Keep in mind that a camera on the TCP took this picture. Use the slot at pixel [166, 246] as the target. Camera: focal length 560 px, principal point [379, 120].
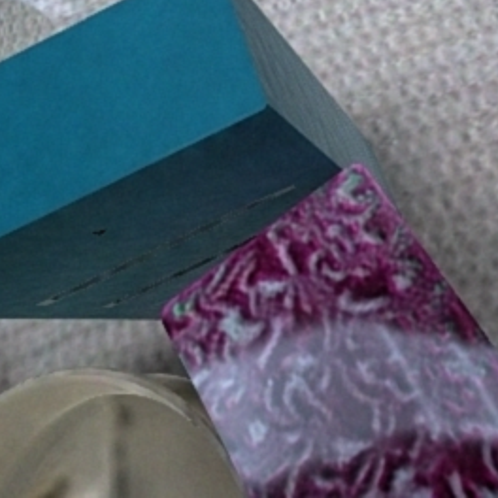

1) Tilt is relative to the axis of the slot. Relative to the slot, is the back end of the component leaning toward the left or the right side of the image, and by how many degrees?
Toward the right side, 12 degrees
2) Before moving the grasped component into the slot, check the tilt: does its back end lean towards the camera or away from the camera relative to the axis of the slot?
towards
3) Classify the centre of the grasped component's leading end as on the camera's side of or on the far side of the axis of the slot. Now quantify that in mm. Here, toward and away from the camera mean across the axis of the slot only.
camera's side, 6.0 mm
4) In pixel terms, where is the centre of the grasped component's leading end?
[258, 234]
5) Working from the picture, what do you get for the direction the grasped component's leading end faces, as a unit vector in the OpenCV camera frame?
[-0.56, -0.74, 0.37]
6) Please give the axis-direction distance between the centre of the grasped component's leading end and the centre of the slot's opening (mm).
5.7 mm
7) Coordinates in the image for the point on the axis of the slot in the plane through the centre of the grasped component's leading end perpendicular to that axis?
[172, 270]
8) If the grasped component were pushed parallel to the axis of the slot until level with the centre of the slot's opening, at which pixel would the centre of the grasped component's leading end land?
[251, 211]
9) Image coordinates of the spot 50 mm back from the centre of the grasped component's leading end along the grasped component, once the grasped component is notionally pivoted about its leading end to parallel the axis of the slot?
[332, 475]
